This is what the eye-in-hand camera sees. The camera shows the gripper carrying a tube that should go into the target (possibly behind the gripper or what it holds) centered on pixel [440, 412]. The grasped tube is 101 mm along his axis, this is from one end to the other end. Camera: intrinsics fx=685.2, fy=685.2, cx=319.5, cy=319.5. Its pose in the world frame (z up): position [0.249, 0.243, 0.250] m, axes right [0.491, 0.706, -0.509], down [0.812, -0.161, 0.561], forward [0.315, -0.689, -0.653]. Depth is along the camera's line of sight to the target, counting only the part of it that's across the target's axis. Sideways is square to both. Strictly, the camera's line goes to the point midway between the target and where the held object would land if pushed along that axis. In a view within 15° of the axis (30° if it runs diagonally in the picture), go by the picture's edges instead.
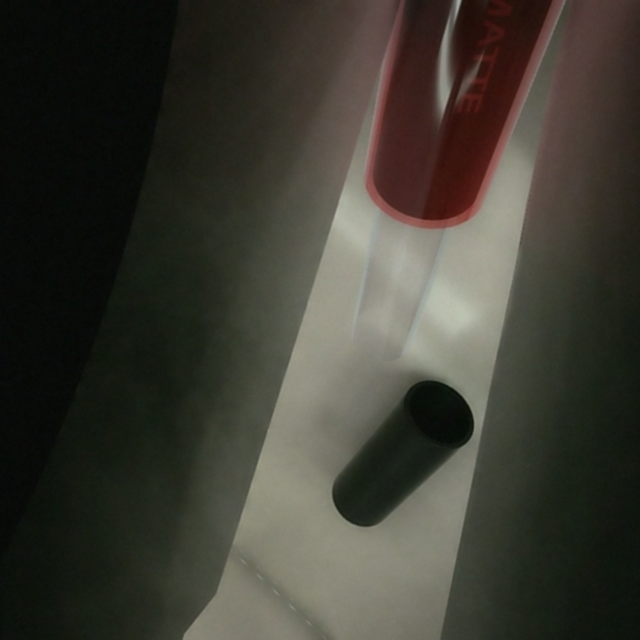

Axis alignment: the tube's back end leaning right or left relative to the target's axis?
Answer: left
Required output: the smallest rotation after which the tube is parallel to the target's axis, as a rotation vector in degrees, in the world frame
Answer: [-10, -7, -9]
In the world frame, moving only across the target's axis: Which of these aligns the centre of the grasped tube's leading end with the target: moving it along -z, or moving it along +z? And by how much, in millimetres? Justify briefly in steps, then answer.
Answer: Move right ≈ 15.7 mm, along [0.83, 0.55, 0.06]
Move farther from the camera ≈ 2.4 mm, along [0.05, 0.03, -1.00]
z: 15.7 × 0.06 + 2.4 × -1.0 = -1.5 mm
=> 1.5 mm -z
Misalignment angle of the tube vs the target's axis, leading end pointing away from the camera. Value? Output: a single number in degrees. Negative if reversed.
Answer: 13
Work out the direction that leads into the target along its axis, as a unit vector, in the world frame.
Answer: [0.55, -0.84, 0.00]
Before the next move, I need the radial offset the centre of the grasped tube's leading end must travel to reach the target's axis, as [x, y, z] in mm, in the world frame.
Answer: [13.2, 8.7, -1.5]
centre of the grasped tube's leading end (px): (382, 334)
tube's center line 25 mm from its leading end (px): (409, 237)
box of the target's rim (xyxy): [409, 383, 470, 443]
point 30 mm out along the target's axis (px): (537, 309)
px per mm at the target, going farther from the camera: 4.4
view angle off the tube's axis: 32°
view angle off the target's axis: 41°
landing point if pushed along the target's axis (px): (362, 363)
